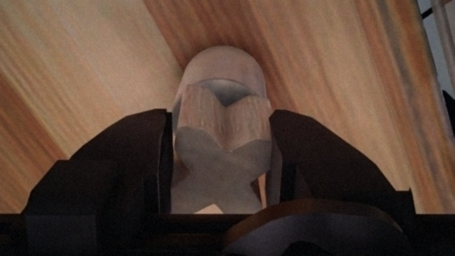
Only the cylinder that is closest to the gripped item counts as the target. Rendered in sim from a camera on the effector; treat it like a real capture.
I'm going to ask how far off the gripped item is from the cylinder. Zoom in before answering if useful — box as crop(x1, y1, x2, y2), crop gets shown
crop(100, 40, 270, 210)
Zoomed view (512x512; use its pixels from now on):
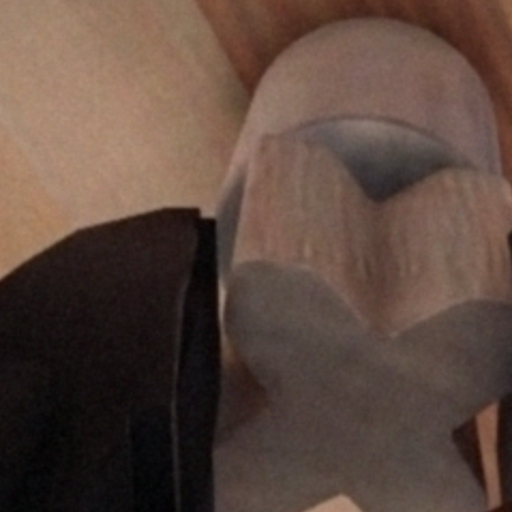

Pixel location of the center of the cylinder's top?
(359, 254)

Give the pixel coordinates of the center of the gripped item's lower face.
(359, 272)

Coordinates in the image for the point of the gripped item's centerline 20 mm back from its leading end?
(361, 389)

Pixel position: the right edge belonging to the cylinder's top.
(507, 270)

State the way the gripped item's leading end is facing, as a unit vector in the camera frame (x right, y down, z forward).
[-0.02, -0.47, 0.88]

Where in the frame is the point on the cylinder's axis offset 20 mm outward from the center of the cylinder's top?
(346, 366)

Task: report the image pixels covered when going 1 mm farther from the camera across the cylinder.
9.1

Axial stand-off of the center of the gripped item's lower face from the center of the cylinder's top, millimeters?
3.5 mm

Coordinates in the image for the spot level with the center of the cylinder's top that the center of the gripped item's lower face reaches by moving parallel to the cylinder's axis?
(361, 255)

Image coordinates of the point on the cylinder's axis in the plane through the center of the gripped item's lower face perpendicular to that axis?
(357, 271)

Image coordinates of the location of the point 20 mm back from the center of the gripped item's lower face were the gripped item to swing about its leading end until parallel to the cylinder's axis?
(346, 392)

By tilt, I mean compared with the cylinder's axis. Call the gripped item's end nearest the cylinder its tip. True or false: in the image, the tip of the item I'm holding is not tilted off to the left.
False

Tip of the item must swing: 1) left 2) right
2

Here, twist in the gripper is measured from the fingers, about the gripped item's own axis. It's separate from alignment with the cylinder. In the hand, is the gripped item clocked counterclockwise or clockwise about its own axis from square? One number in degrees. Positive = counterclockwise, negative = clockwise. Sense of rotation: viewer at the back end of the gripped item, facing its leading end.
-10.5
